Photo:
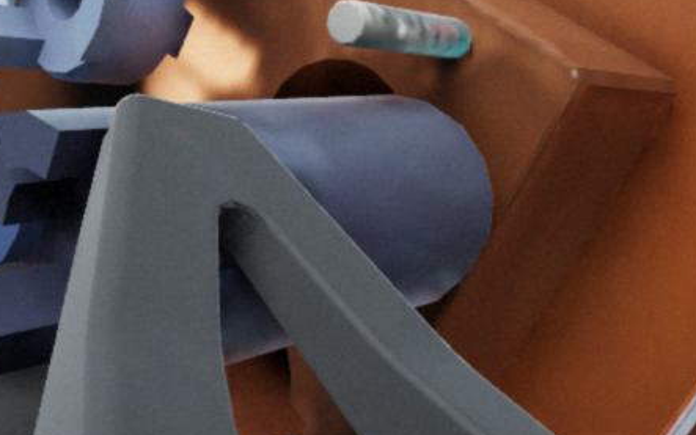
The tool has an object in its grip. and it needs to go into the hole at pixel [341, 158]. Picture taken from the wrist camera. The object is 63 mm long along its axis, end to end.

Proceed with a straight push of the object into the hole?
No. Tilt the object's rear end 3 deg up in the image and 2 deg closer to the camera, pivoting on its leading end. Move the object 6.7 mm up in the image and 15.1 mm farther from the camera. Then push it straight in.

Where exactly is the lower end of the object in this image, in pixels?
x=405, y=201

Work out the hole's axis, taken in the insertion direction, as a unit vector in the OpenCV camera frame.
[0.64, -0.02, 0.77]

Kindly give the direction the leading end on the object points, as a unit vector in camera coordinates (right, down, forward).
[0.67, -0.07, 0.74]

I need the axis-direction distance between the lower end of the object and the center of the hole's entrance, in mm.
5.9 mm

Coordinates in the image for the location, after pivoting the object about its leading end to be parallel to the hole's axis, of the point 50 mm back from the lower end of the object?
x=135, y=223

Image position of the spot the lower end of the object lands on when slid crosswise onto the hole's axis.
x=317, y=159

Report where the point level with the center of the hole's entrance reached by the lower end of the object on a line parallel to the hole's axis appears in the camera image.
x=428, y=199
